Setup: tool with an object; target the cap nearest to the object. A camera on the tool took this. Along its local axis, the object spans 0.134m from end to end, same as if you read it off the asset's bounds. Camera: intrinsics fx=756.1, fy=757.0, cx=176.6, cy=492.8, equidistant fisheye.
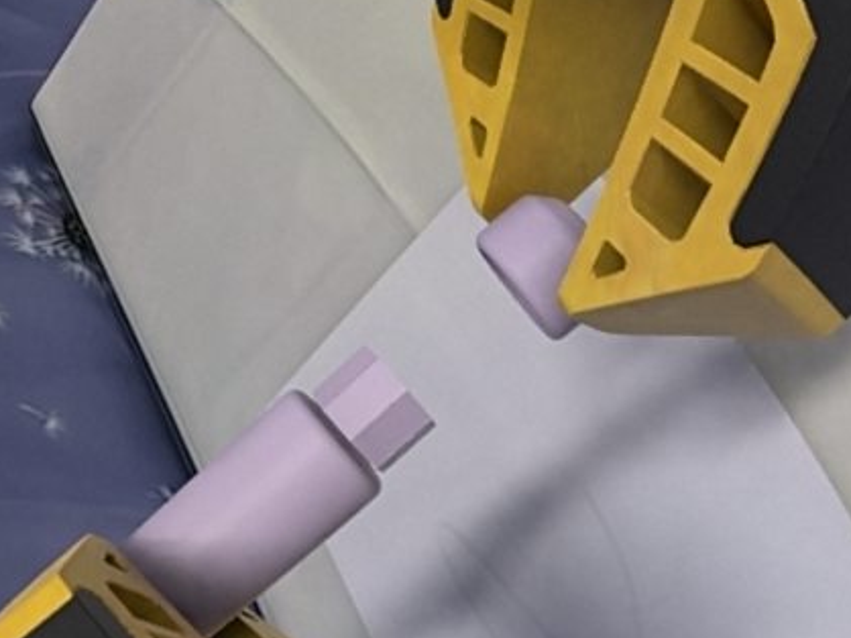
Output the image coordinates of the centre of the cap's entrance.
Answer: [514, 291]

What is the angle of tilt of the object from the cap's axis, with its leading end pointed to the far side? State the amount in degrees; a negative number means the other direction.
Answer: 9

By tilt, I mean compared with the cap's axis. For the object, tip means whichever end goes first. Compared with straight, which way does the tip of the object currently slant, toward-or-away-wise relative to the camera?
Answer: Away from the camera

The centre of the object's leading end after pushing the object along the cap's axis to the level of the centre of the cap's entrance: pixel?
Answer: [517, 290]

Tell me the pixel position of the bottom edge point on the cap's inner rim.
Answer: [549, 337]

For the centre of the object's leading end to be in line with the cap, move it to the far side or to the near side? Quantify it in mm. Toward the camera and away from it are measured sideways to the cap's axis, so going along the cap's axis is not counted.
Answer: Hard to tell from this view: probably between 4.0 mm to the near side and 18.0 mm to the far side. I'd look again from closer, or from another side.

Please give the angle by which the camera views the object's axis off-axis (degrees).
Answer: 89°

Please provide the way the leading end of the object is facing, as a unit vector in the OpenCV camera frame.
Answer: [0.70, -0.65, -0.29]

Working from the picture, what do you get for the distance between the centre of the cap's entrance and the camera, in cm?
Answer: 12.7 cm

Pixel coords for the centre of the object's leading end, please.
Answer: [401, 384]

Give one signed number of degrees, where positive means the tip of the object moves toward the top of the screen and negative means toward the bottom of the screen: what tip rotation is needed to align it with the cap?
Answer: -4

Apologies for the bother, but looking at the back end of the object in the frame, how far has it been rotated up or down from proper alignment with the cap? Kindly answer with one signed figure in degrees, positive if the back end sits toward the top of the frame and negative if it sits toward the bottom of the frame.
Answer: -4°

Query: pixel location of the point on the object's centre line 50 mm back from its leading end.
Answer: [172, 587]
